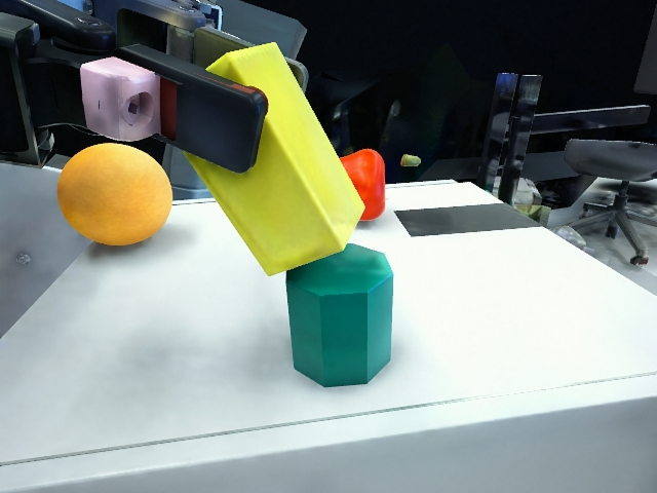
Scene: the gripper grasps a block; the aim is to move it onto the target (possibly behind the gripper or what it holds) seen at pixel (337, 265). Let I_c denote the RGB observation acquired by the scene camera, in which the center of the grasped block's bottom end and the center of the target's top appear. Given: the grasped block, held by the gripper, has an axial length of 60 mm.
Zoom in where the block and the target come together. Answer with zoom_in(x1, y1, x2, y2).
zoom_in(100, 0, 460, 360)
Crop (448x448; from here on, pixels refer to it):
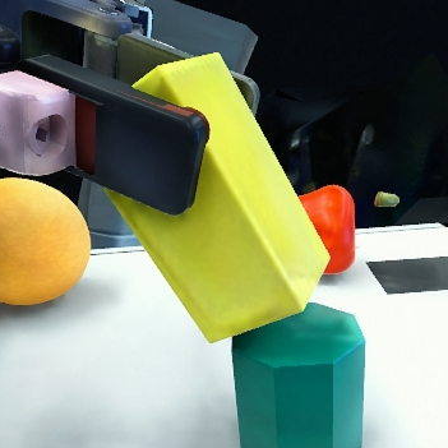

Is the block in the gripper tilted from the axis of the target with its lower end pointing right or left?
Right

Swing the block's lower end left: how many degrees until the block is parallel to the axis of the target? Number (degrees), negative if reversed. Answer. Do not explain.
27

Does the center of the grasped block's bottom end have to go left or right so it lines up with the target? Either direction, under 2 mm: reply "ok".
Right

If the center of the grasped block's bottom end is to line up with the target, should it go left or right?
Right

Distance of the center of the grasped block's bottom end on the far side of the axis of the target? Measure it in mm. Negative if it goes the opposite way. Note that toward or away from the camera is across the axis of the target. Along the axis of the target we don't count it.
-3

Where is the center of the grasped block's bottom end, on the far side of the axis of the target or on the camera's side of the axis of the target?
Camera's side

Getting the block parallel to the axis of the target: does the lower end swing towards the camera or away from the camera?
Away

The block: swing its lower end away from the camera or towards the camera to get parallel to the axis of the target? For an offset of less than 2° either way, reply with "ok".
Away
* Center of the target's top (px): (296, 329)
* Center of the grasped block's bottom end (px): (272, 300)
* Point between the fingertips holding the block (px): (226, 145)
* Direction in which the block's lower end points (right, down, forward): [0.49, 0.81, 0.33]
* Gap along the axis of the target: 11 mm
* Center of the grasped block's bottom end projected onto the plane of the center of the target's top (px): (274, 336)
